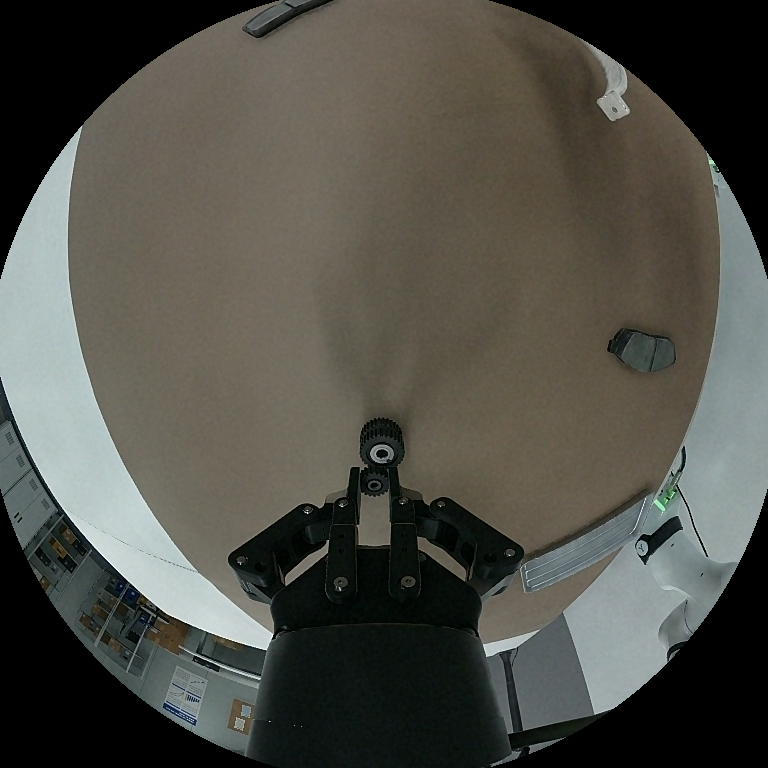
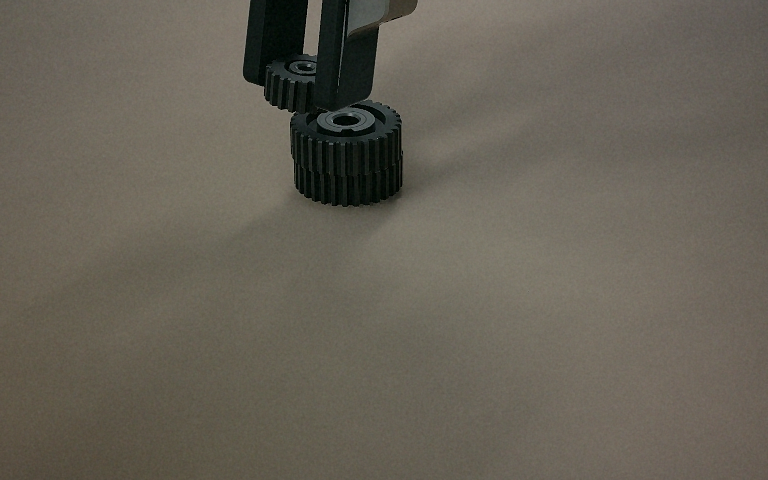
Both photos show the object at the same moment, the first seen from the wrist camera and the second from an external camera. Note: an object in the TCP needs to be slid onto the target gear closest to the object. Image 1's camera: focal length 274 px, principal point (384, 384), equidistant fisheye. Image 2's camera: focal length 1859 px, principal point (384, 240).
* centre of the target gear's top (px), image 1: (382, 454)
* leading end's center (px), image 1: (374, 477)
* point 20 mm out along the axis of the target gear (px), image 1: (381, 472)
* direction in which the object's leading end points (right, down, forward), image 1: [-0.07, -0.31, 0.95]
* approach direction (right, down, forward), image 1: [0.01, -0.38, 0.92]
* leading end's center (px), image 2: (302, 98)
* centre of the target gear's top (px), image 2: (346, 119)
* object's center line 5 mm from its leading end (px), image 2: (304, 82)
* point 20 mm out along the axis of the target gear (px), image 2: (345, 55)
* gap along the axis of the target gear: 10.1 mm
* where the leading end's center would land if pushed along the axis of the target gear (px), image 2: (303, 131)
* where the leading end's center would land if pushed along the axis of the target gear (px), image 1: (374, 468)
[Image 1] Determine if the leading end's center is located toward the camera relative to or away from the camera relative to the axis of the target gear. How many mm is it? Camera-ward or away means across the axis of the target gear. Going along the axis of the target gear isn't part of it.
13.6 mm away
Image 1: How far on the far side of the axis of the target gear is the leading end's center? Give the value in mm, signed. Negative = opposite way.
13.6
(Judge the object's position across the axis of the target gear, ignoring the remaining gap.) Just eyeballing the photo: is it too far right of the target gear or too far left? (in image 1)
It's too far left.
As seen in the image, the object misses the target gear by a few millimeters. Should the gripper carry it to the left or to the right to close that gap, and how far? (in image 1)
To the right, 5.0 mm
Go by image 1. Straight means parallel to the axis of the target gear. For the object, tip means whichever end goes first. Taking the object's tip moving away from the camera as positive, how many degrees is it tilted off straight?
4°
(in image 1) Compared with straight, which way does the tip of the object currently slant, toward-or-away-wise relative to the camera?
Away from the camera
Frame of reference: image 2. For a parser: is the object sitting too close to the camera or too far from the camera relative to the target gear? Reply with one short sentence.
It is too close to the camera.
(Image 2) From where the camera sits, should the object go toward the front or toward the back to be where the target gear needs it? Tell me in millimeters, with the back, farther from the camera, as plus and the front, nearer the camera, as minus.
+7.6 mm
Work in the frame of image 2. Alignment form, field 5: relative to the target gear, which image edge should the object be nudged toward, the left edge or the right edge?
Right edge
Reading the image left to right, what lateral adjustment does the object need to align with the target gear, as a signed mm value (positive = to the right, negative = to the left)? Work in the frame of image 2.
+12.3 mm
